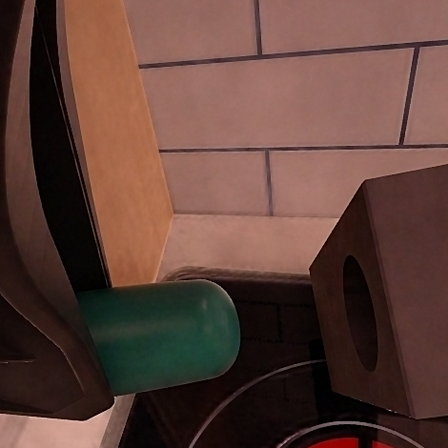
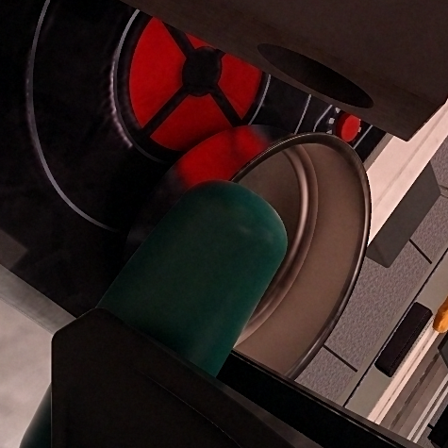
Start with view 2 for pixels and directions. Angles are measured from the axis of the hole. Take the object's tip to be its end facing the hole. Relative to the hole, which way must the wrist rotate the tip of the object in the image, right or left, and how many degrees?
Left, 3 degrees
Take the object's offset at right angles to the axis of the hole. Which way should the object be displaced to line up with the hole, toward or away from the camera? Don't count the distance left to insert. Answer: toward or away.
away
